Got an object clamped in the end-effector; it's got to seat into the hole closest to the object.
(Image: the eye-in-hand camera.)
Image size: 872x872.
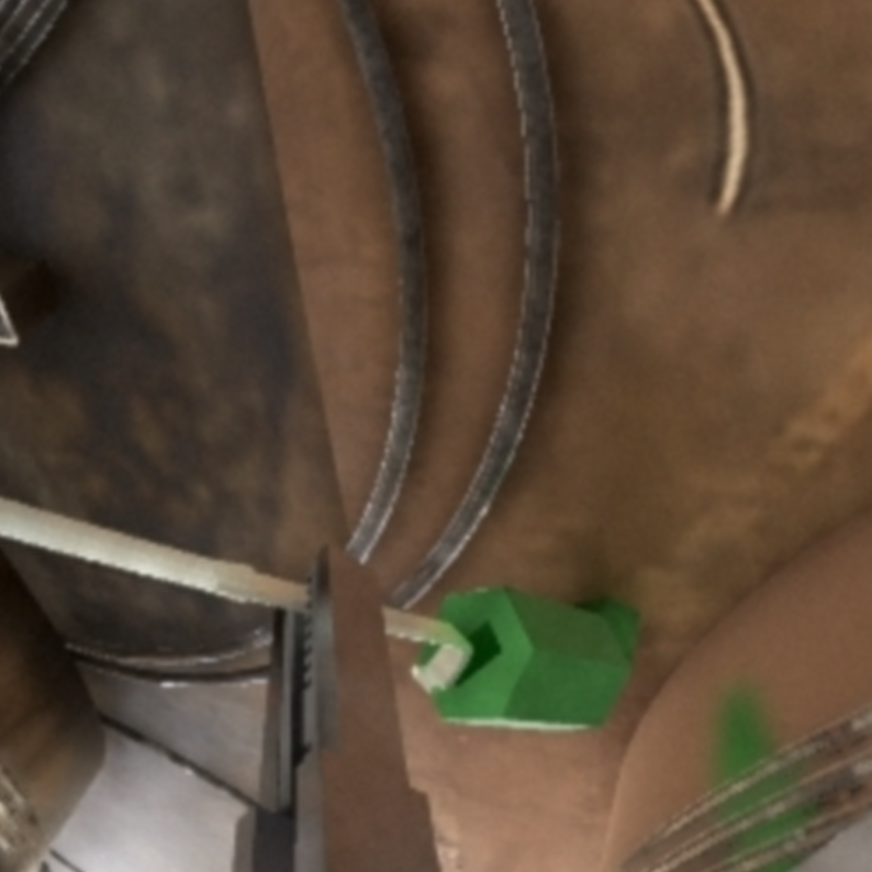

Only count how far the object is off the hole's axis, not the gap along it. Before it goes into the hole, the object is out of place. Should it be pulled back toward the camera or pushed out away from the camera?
Pulled back
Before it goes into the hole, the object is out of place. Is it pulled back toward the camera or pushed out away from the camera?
Pushed out
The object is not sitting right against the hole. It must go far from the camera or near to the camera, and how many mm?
Near to the camera, by 3 mm.
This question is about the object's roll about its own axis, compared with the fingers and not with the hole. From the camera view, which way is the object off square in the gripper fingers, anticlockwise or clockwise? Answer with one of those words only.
anticlockwise
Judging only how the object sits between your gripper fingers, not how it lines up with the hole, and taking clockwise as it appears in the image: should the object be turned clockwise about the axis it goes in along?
Yes
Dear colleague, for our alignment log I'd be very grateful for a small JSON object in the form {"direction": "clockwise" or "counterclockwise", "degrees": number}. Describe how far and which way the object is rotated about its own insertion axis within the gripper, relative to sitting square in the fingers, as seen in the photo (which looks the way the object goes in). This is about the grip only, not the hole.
{"direction": "counterclockwise", "degrees": 15.7}
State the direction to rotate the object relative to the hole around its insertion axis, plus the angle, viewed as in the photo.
clockwise, 19.6°
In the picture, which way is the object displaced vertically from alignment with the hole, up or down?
Down
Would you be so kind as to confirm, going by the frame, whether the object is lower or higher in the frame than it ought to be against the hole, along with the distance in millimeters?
Lower, 2 mm
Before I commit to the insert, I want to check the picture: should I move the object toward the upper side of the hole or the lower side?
Move it toward the upper side in the picture.
